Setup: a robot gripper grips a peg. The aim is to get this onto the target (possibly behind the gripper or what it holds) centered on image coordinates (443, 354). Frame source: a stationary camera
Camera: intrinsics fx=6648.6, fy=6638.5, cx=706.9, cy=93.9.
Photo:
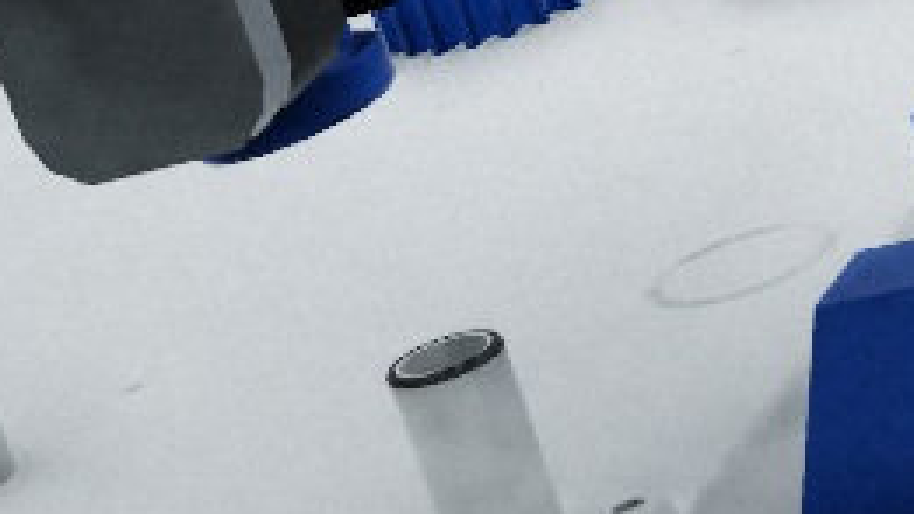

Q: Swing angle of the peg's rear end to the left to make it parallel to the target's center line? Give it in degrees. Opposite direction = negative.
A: -4
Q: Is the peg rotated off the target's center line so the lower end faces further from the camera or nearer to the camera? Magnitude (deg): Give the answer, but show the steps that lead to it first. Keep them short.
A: If it were straight, the peg would be seen about 75° from end-on
It's seen about 79° from end-on
Its rear end leans 79 - 75 = 4° further from the camera, so its lower end points nearer to the camera
So: Nearer, 4°
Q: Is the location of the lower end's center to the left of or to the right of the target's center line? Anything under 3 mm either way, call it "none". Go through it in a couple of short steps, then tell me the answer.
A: Lower end at (298, 120), target at (443, 354)
Gap along the axis ≈ 18.4 mm
Pushed straight on, it lands at (387, 369)
Its miss has a component of 57.1 px to the left
Scale that way ≈ 14.92 px/mm
Offset = 57.1 / 14.92 = 3.8 mm
So: Left
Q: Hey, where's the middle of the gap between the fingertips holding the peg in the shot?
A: (289, 75)
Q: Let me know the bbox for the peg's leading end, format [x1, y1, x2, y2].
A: [197, 72, 399, 169]
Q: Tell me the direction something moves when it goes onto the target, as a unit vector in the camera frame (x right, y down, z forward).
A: [0.31, 0.91, 0.27]
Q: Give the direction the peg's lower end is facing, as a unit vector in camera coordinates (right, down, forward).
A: [0.38, 0.90, 0.22]
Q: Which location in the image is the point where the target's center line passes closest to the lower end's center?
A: (353, 104)
